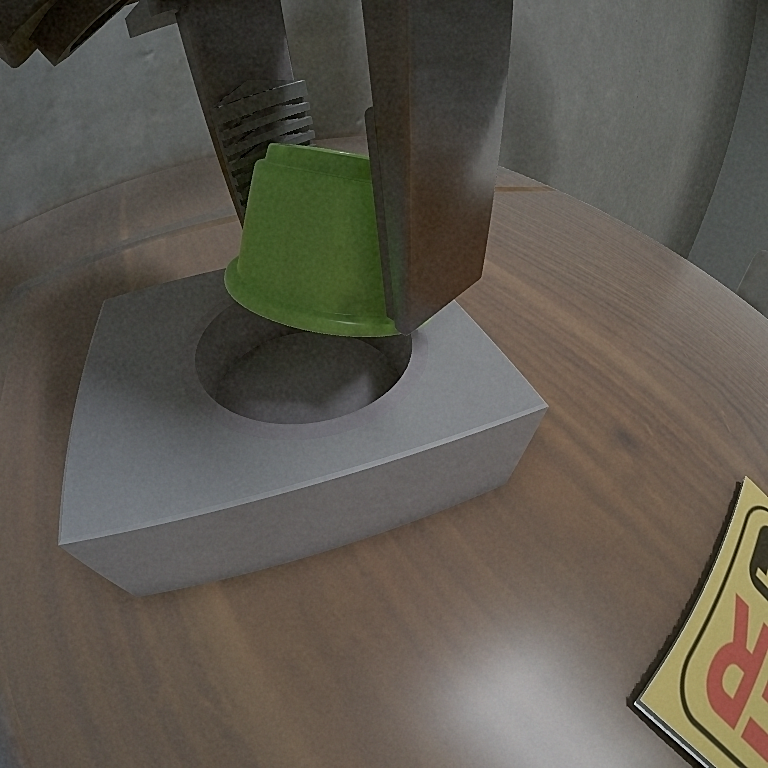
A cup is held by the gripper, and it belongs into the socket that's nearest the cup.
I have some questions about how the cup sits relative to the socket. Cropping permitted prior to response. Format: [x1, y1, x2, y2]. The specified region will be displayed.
[180, 50, 600, 470]
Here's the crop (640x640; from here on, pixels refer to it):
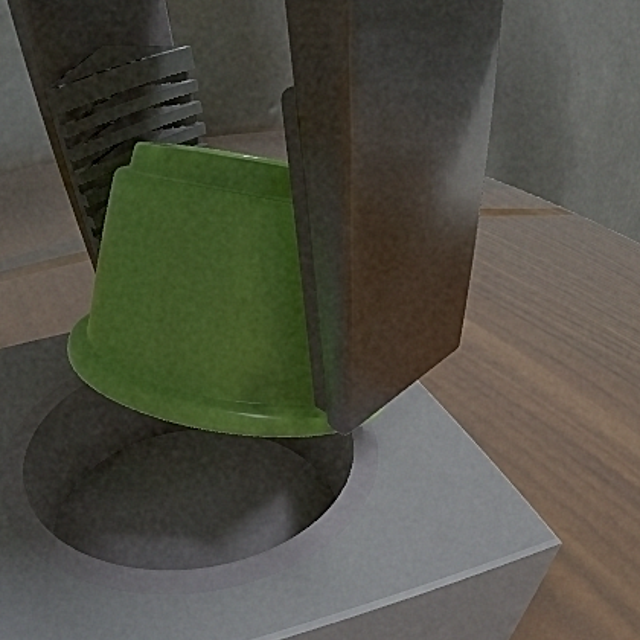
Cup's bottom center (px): (230, 360)
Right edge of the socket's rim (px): (349, 427)
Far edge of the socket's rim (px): (184, 353)
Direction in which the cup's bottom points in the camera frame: [-0.22, 0.81, 0.55]
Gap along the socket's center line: 10.2 mm
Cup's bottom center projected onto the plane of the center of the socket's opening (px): (231, 413)
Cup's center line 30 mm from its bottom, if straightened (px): (227, 170)

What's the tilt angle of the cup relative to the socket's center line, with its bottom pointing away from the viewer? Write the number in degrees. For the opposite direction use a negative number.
-9

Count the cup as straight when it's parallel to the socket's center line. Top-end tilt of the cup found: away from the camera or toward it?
The top end is tilted 9° away from the camera.

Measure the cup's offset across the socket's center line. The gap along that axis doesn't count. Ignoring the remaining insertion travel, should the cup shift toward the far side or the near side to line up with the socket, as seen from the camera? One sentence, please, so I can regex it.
It should shift toward the near side.

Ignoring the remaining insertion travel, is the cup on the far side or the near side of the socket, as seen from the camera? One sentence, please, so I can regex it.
It is on the far side.

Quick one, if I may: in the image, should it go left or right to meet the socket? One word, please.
left

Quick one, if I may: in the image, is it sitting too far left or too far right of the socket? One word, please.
right

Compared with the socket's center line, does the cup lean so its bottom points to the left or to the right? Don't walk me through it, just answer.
Left
